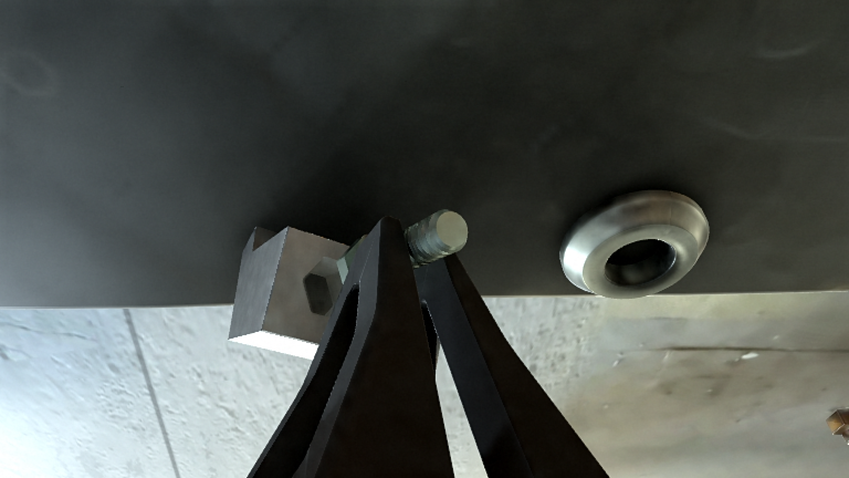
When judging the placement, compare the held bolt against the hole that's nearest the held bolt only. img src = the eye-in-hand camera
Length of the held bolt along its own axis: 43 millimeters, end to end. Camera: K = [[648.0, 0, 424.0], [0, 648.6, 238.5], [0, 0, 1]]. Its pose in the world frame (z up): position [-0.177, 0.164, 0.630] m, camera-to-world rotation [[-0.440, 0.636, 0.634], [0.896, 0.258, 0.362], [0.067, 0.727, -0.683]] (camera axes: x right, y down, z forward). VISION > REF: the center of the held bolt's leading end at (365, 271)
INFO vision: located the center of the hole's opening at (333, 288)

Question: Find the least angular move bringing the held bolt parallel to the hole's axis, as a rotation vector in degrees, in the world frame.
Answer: [0, 2, -1]
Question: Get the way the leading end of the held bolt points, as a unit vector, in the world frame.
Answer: [0.89, -0.04, -0.46]
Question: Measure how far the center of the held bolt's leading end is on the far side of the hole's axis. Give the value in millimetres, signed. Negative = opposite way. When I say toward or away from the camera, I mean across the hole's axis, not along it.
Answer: 3.9
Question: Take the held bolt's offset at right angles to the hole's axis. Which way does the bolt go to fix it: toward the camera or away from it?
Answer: Toward the camera, 3.9 mm.
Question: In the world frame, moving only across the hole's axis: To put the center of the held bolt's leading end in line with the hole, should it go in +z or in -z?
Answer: +z
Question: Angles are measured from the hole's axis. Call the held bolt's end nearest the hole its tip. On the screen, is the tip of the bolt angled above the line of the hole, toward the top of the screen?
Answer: No
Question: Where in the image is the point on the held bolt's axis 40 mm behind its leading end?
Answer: (444, 232)
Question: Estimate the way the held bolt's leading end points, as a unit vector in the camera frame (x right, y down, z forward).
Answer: [-0.45, 0.22, 0.86]
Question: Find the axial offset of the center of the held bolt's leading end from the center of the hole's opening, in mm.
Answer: 13.8 mm
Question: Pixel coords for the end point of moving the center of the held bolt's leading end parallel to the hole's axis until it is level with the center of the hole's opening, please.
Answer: (344, 278)
